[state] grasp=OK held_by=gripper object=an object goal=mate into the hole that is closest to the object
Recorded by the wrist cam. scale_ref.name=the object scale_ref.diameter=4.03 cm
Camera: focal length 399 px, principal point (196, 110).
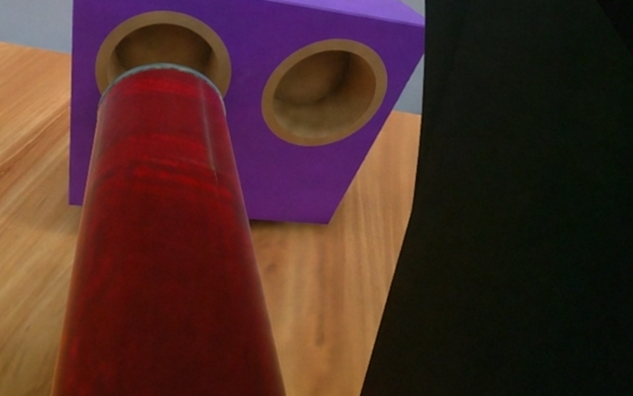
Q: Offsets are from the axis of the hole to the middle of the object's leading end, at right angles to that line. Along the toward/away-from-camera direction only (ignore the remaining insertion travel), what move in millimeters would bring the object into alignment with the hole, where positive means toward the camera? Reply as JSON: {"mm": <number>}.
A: {"mm": 0.9}
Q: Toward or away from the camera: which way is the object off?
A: Away from the camera
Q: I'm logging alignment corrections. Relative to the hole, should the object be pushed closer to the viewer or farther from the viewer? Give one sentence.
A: It should be pushed closer to the viewer.
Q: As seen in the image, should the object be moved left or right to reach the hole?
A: Right
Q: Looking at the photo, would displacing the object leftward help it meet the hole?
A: No
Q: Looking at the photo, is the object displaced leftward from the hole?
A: Yes
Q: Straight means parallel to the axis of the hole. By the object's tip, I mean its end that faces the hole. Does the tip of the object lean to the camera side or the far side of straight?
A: It leans to the camera side, by 4.0°.
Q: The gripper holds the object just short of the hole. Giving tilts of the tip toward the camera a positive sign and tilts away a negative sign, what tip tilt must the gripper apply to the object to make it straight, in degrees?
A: -4.0°
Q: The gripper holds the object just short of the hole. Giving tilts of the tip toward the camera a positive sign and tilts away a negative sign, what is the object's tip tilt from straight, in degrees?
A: +4.0°
